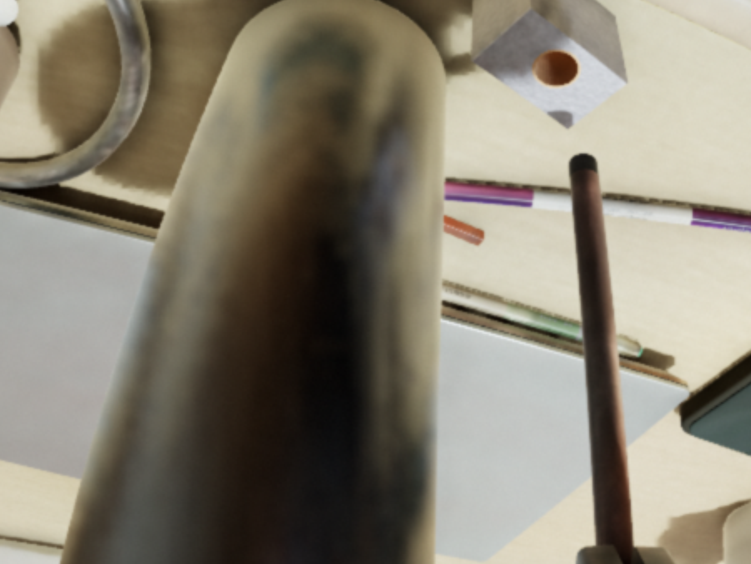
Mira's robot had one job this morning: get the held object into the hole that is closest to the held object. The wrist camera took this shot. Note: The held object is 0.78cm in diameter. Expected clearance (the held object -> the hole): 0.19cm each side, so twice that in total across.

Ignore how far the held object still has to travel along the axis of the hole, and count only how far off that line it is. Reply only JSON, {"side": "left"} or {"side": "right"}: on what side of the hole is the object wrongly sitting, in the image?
{"side": "right"}
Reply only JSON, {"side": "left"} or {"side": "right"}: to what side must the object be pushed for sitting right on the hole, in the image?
{"side": "left"}
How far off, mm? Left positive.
-4.6 mm
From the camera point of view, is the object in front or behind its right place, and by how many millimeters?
Behind, 18.4 mm
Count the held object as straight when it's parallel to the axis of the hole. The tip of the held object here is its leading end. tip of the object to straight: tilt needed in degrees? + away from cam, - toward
+3.2°
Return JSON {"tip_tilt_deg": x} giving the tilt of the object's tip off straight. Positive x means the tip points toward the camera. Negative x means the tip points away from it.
{"tip_tilt_deg": 3.2}
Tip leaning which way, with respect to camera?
Toward the camera.
